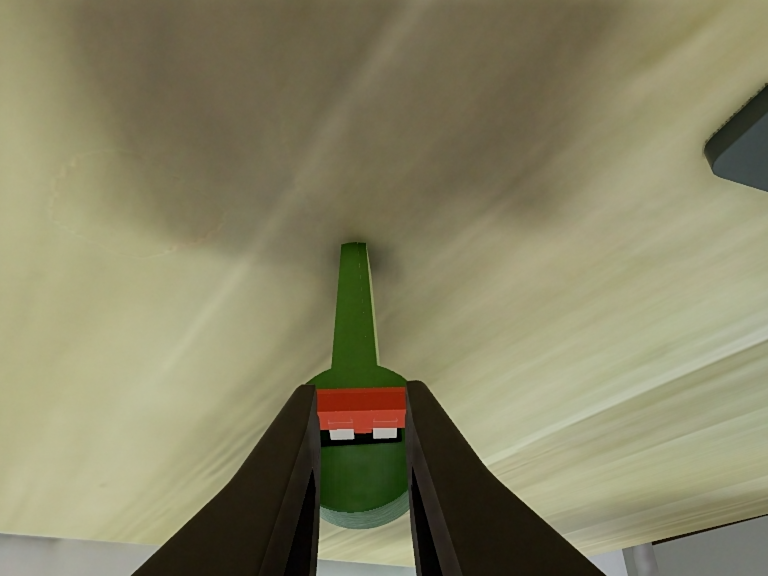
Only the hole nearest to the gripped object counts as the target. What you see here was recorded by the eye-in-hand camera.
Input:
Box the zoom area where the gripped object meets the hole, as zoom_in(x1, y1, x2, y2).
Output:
zoom_in(230, 330, 460, 560)
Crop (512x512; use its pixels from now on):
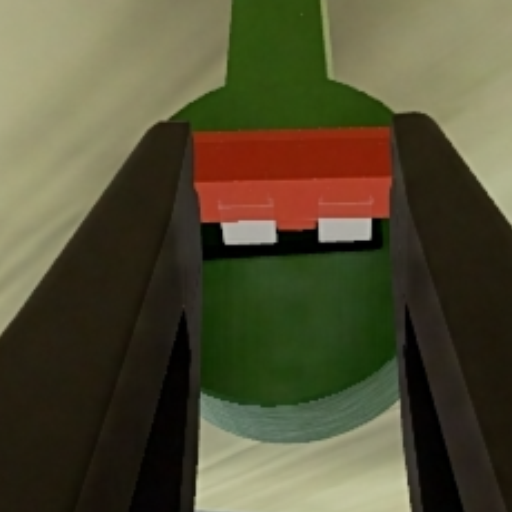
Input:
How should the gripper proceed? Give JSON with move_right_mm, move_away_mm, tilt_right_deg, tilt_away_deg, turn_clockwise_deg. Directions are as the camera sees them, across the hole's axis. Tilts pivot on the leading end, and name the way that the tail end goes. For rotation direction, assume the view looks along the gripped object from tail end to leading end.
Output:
{"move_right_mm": -1.5, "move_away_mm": 2.3, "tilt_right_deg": -5, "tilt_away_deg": 1, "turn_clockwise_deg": 0}
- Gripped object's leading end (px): [297, 239]
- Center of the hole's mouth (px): [276, 226]
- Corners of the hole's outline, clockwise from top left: [173, 203], [380, 190], [383, 249], [171, 261]
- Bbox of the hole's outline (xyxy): [171, 190, 383, 261]
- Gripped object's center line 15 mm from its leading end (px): [293, 175]
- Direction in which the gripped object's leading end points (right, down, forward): [-0.01, 0.56, 0.83]
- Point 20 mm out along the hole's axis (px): [248, 138]
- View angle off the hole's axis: 22 degrees
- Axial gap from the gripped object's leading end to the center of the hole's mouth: 1.1 mm
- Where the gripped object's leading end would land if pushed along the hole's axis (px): [299, 243]
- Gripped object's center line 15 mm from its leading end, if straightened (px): [279, 176]
